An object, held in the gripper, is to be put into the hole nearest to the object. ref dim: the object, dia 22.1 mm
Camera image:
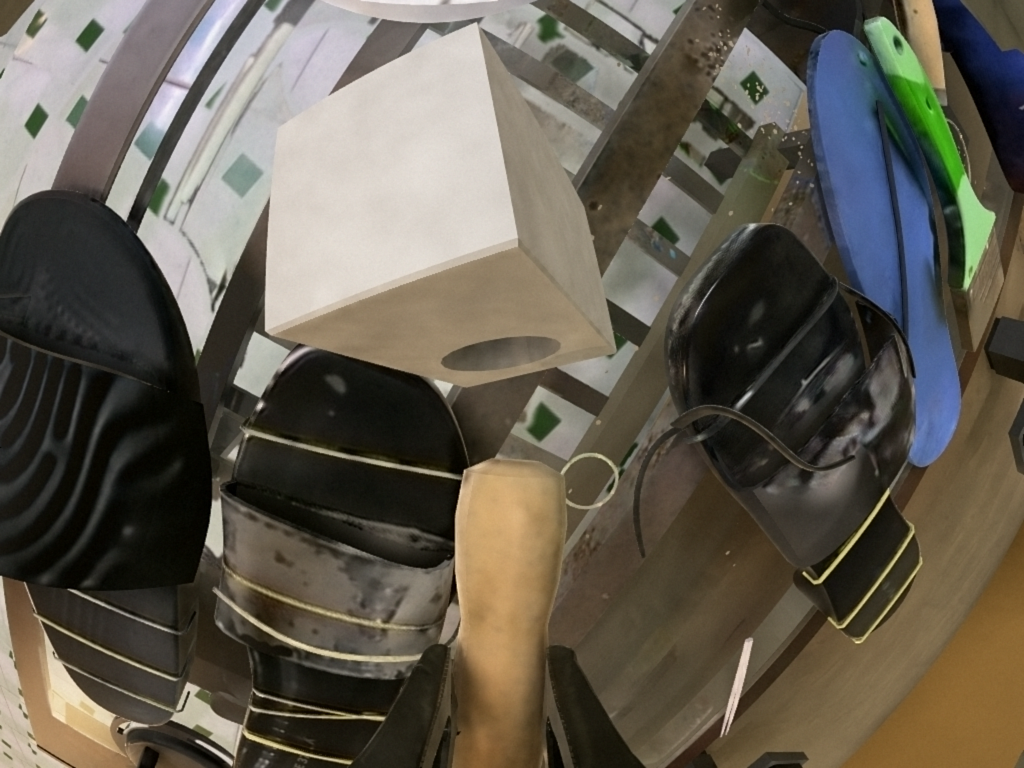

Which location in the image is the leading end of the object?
(515, 460)
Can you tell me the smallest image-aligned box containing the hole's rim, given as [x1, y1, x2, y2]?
[441, 336, 561, 371]
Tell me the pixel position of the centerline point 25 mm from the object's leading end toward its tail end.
(507, 581)
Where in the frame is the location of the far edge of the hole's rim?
(503, 368)
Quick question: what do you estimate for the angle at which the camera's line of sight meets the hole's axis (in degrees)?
76°
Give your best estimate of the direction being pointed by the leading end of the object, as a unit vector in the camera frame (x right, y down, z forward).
[0.06, -0.99, 0.10]
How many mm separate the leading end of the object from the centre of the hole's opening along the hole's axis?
20.6 mm
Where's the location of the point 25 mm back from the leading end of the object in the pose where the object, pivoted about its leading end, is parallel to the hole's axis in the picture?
(534, 582)
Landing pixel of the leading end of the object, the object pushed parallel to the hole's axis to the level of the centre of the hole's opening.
(500, 360)
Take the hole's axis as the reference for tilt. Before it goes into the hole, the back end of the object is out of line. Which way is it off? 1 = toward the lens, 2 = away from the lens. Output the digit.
2
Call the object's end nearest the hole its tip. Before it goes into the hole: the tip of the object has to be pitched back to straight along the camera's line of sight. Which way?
Away from the lens
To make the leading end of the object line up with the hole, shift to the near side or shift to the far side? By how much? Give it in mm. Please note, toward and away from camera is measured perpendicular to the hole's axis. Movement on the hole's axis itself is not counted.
near side, 3.9 mm
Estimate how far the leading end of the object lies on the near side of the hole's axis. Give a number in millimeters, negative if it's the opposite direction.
-3.9
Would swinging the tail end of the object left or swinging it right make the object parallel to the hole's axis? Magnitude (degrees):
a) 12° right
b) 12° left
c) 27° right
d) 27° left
a
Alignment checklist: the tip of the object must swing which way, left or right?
left
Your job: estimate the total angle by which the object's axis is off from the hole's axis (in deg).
13°
